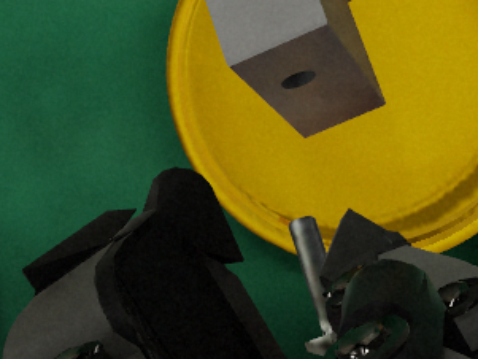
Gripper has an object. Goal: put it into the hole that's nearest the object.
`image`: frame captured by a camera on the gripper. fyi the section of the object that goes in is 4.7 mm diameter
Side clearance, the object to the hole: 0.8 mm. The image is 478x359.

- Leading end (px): (300, 219)
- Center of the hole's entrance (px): (298, 79)
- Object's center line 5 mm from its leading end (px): (309, 247)
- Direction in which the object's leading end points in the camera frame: [-0.31, -0.93, 0.19]
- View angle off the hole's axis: 68°
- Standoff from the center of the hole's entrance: 23.1 mm
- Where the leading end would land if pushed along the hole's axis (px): (259, 98)
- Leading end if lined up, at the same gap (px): (341, 201)
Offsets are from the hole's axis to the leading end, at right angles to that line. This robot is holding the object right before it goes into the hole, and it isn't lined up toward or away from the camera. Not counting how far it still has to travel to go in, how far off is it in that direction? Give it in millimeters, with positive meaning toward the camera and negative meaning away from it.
-2.3 mm
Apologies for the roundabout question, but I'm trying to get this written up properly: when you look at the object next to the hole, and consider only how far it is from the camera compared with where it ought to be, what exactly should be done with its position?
Move it closer to the camera
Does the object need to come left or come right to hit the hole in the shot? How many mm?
Right, 7.5 mm
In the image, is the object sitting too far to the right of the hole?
No
